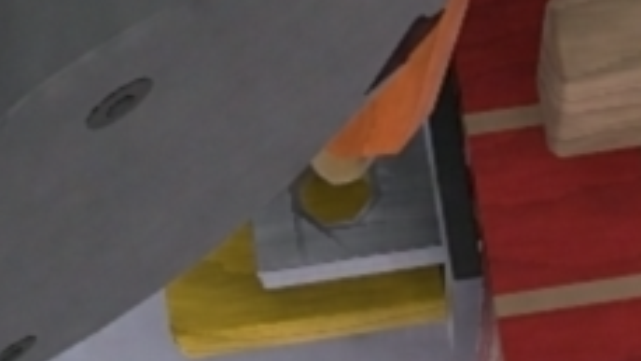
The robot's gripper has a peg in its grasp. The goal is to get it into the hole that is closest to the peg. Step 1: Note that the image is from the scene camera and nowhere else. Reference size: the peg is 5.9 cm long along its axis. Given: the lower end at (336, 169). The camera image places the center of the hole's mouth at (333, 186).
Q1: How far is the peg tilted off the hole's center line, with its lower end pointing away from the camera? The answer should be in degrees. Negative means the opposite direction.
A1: -7
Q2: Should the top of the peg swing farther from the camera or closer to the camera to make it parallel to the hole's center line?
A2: Closer
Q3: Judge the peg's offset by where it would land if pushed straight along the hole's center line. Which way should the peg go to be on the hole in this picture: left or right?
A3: left
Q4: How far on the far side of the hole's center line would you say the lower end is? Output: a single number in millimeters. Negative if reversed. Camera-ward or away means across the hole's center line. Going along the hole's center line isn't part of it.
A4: -1.6
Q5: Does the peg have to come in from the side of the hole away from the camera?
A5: No
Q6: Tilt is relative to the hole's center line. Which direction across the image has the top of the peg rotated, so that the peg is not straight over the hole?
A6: Right
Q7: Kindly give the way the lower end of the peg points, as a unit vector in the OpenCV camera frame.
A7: [-0.16, 0.37, 0.91]
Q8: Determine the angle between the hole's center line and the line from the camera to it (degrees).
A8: 16°
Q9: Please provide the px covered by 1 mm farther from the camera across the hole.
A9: 9.4
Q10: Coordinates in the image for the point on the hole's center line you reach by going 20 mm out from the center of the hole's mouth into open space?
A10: (320, 126)
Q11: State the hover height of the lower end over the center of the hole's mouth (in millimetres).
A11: 11.2 mm
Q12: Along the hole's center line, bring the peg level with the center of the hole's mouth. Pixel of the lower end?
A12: (343, 200)
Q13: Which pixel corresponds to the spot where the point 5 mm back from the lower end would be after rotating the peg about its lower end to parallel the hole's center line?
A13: (333, 154)
